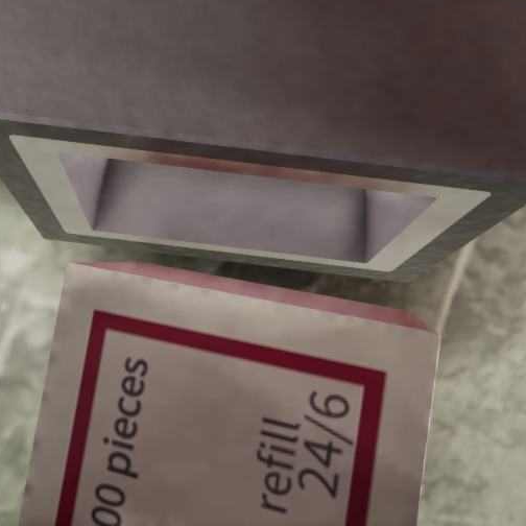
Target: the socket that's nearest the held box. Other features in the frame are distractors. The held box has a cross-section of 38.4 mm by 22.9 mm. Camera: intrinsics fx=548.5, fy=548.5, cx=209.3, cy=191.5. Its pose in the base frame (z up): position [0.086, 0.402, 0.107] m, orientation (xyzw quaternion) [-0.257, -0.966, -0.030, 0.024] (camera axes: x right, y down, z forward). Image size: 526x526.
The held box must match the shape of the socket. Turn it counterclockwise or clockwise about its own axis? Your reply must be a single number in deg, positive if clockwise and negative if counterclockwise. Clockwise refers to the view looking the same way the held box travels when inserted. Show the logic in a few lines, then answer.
Across its leading end, its midline runs from x=109, y=261 to x=425, y=320
Matched to the socket, that would run from x=97, y=262 to x=414, y=315
So it's rolled about 14° counterclockwise
=> 14
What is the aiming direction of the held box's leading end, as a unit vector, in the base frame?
[-0.63, -0.76, -0.12]
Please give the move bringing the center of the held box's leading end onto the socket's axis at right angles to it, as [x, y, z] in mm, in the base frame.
[2.2, -2.6, 1.3]
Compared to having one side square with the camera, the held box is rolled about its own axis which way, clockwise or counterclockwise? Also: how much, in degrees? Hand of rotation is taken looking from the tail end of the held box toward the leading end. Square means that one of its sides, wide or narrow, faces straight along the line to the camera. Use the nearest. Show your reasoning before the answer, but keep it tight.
Across its leading end, its midline runs from x=109, y=261 to x=425, y=320
Square to the camera, that would run from x=101, y=261 to x=419, y=317
So it's rolled about 9° counterclockwise
=> Counterclockwise, 9°
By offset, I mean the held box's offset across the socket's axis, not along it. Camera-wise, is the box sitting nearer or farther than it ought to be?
farther
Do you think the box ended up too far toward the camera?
No
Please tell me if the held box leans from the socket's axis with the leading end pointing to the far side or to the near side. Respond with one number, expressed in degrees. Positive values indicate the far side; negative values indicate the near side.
-19
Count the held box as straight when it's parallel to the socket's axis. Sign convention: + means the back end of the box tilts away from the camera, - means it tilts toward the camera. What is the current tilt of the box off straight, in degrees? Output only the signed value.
+19
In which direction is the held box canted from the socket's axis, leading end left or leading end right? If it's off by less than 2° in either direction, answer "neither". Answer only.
Right
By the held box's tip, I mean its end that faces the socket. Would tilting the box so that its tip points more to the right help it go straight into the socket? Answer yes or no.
no
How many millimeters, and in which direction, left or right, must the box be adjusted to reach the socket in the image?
3.0 mm, left
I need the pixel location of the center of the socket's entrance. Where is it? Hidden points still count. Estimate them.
x=236, y=216
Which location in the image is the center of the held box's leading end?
x=255, y=288
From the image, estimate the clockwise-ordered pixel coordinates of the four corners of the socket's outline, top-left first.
x=56, y=151, x=438, y=197, x=366, y=263, x=92, y=230
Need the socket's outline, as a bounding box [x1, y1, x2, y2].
[56, 151, 438, 263]
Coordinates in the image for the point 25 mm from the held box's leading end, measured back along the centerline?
x=221, y=504
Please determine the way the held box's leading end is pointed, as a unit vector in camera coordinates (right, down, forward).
[0.16, -0.98, 0.08]
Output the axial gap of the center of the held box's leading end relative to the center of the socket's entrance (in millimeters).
8.2 mm
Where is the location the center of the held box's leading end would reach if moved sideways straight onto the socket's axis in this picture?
x=230, y=282
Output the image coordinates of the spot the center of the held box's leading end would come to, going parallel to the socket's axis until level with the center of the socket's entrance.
x=260, y=224
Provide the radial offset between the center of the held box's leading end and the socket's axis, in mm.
3.6 mm
